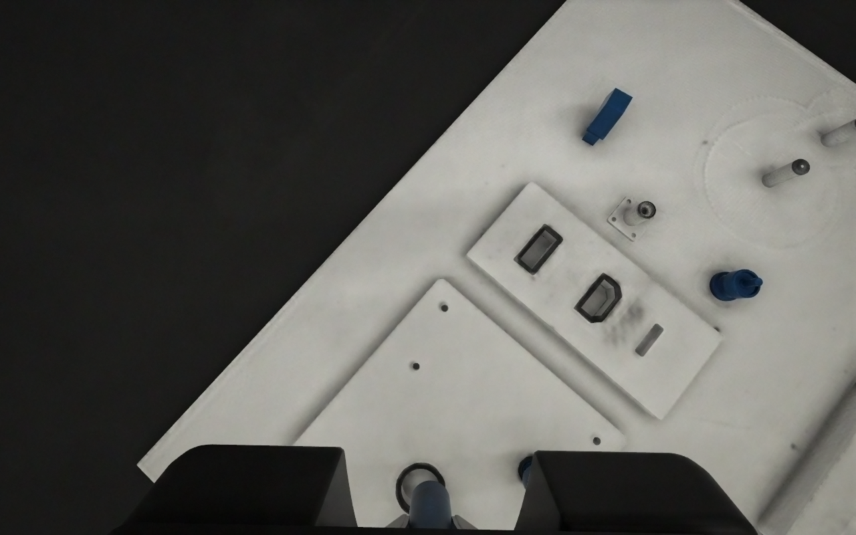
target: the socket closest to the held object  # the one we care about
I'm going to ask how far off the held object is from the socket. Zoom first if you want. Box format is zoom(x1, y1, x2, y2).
zoom(380, 435, 480, 535)
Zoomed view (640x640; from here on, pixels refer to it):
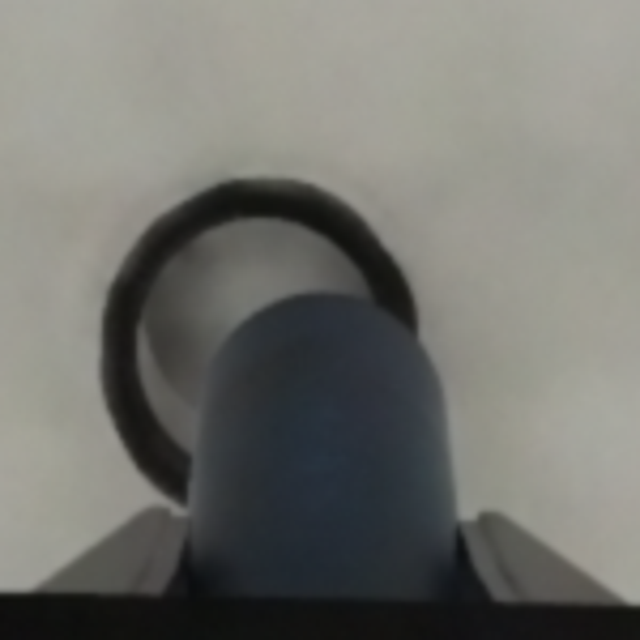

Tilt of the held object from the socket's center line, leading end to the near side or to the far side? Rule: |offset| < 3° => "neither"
neither

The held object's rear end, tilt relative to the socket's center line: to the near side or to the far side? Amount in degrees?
far side, 1°

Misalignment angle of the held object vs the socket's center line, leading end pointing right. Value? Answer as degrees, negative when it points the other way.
0

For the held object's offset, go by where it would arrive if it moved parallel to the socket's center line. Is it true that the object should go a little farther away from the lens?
Yes

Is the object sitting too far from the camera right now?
No

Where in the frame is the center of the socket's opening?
(260, 349)

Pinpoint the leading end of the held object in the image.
(322, 421)

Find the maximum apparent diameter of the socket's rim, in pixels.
264 px

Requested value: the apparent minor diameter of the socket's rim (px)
246 px

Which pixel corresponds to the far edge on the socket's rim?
(258, 483)

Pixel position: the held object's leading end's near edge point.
(322, 288)

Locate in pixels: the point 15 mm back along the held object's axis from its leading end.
(322, 535)

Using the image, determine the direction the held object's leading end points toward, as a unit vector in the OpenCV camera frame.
[0.00, 0.13, 0.99]

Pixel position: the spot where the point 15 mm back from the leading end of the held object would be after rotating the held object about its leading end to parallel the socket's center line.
(324, 530)

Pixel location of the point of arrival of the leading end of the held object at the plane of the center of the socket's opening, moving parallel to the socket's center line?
(320, 337)

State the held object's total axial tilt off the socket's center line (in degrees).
1°
